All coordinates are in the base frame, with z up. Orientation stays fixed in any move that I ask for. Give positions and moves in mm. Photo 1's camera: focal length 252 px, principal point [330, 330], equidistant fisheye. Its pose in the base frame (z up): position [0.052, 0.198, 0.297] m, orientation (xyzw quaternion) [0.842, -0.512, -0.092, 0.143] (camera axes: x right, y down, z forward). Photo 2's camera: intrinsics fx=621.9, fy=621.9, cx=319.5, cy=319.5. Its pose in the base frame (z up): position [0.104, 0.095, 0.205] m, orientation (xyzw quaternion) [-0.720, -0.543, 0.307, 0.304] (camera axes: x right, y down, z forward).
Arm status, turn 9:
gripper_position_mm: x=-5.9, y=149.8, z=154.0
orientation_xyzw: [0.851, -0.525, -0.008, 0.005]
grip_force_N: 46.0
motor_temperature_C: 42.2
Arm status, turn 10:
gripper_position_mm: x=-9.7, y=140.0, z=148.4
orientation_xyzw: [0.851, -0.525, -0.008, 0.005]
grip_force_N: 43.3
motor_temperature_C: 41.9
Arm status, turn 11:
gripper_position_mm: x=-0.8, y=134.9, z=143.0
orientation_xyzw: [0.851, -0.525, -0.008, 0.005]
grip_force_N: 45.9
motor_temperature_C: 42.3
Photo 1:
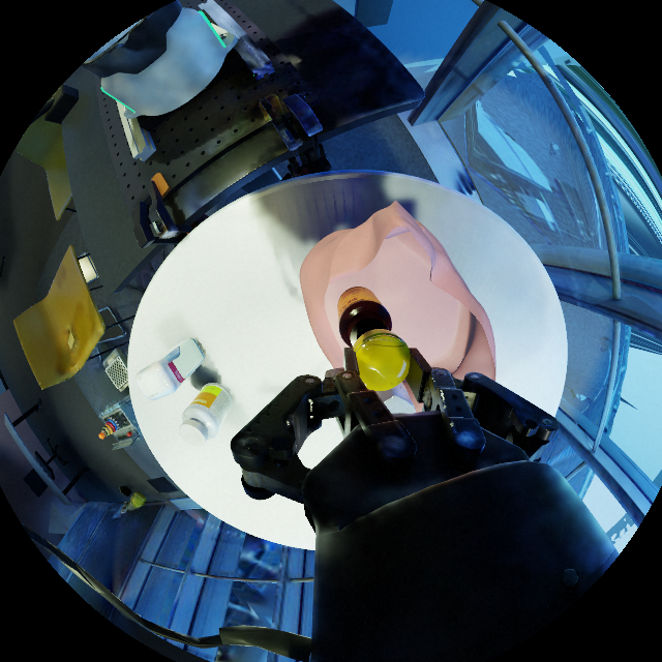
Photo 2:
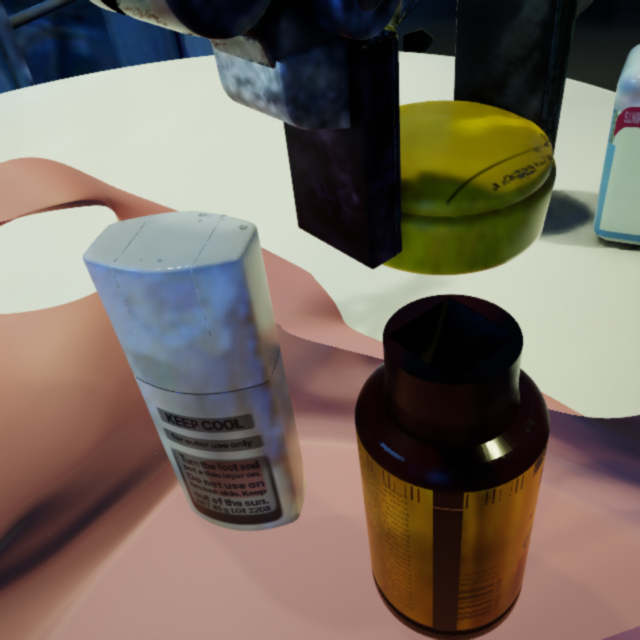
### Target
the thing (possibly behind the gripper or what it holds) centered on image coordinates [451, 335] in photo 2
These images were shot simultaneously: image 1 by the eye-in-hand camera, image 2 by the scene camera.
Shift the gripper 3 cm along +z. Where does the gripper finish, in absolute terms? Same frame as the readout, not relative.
x=-0.8, y=134.9, z=173.0

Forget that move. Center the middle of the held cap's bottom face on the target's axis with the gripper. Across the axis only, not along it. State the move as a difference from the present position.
x=1.2, y=2.9, z=0.0

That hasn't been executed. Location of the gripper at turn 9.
x=-5.9, y=149.8, z=154.0
